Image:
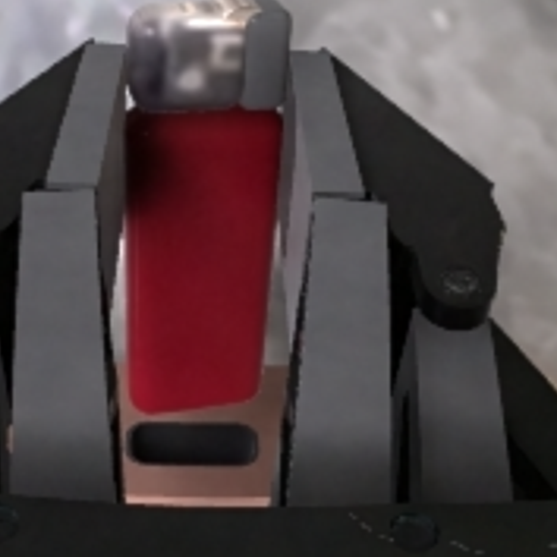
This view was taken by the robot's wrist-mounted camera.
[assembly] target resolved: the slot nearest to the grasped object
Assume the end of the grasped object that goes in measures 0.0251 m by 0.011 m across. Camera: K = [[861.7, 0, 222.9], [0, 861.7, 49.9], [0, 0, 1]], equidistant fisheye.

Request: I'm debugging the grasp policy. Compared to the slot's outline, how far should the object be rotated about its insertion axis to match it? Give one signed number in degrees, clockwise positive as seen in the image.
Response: 12°
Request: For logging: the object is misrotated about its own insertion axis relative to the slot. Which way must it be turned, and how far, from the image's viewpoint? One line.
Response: clockwise 12 degrees
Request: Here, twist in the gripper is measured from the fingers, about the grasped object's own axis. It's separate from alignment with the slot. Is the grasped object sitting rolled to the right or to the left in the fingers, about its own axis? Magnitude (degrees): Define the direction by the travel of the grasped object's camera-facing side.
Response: right, 13°
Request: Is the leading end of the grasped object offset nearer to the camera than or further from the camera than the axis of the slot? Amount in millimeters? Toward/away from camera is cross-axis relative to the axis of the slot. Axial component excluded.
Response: nearer, 6.4 mm
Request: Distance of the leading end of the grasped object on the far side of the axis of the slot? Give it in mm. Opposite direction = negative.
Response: -6.4
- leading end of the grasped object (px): [193, 398]
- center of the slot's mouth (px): [191, 444]
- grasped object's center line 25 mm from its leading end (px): [197, 297]
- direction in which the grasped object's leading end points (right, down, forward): [-0.05, 0.93, 0.37]
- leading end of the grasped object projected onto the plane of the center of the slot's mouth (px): [191, 466]
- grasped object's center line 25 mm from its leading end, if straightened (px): [196, 297]
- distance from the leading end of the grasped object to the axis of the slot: 6.4 mm
